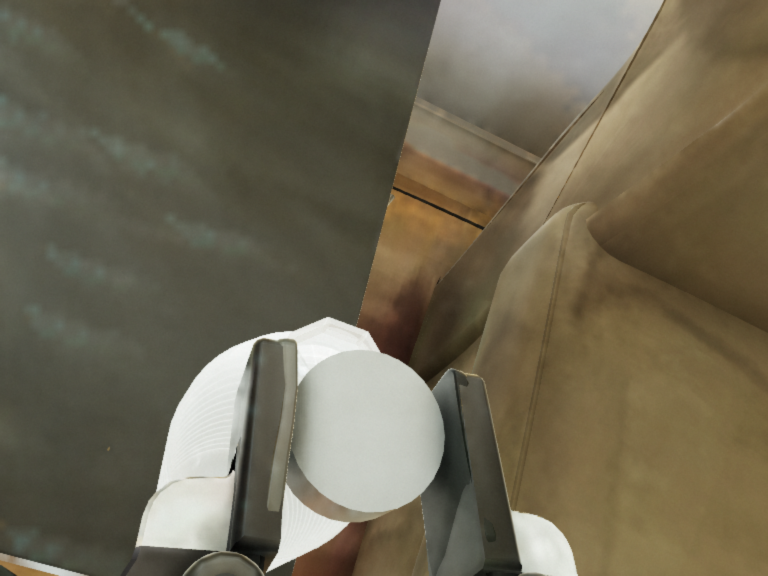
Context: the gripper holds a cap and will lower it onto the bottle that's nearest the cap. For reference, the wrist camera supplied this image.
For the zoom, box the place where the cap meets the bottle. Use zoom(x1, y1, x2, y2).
zoom(170, 166, 580, 576)
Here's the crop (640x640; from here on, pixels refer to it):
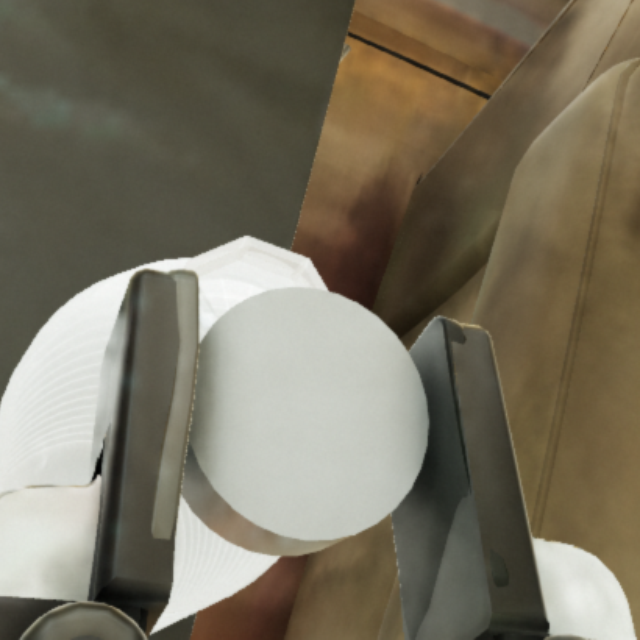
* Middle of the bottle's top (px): (258, 318)
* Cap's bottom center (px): (281, 432)
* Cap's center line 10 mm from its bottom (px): (305, 410)
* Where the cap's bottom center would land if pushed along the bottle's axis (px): (274, 437)
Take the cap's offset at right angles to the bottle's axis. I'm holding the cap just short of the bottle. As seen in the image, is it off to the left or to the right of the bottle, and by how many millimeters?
To the right, 2.9 mm
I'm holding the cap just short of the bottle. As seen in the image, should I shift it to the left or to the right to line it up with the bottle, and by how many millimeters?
To the left, 2.9 mm
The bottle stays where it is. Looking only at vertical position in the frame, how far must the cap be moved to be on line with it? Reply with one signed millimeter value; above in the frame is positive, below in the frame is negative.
+15.8 mm
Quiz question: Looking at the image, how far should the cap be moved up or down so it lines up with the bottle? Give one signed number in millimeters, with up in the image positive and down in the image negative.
+15.8 mm
